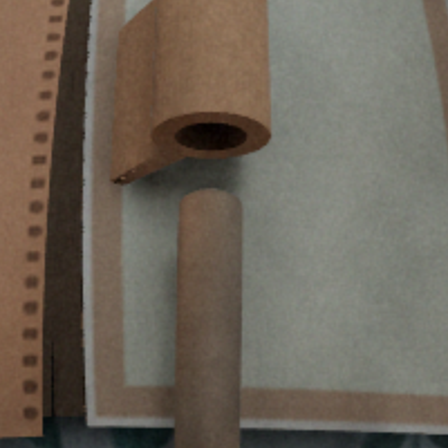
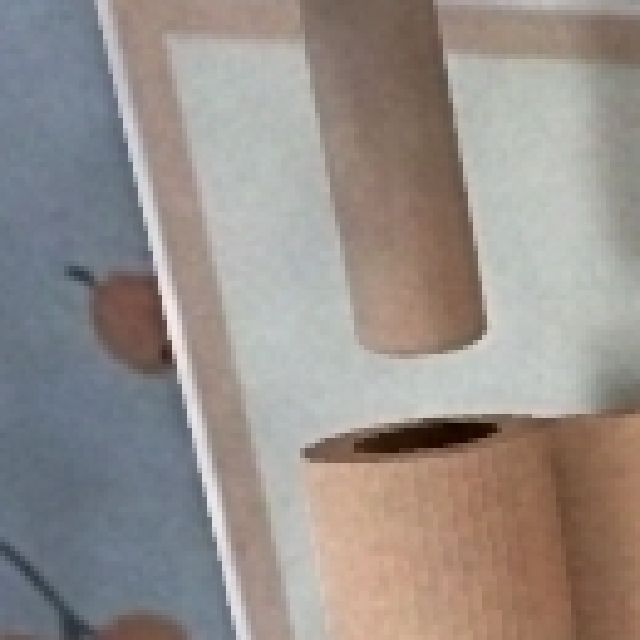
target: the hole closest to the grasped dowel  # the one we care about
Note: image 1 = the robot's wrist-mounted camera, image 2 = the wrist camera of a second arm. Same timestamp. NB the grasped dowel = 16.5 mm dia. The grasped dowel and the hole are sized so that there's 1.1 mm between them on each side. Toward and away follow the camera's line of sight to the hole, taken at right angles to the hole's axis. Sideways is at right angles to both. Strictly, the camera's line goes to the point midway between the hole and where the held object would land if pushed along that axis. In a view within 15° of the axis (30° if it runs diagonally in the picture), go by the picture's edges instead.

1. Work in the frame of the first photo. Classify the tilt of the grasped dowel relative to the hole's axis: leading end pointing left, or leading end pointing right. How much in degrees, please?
right, 1°
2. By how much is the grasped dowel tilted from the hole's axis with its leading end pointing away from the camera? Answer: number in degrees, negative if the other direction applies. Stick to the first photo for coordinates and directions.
2
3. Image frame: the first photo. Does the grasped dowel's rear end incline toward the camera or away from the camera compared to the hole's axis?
toward
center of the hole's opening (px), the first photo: (210, 137)
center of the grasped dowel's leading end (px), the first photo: (211, 192)
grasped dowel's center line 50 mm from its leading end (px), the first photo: (207, 382)
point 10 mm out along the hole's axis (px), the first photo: (210, 171)
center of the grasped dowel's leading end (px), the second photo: (427, 354)
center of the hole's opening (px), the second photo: (428, 437)
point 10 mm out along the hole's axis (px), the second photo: (420, 385)
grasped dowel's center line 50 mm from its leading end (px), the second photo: (381, 85)
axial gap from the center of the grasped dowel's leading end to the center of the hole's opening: 15 mm
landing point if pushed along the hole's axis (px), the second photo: (439, 434)
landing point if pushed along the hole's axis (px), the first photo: (211, 140)
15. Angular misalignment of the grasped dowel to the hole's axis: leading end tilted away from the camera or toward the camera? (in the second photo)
away
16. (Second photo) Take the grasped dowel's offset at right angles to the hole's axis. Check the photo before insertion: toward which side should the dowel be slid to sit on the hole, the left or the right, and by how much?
The left, 1 mm
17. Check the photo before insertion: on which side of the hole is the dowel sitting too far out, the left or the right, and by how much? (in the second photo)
The right, 1 mm
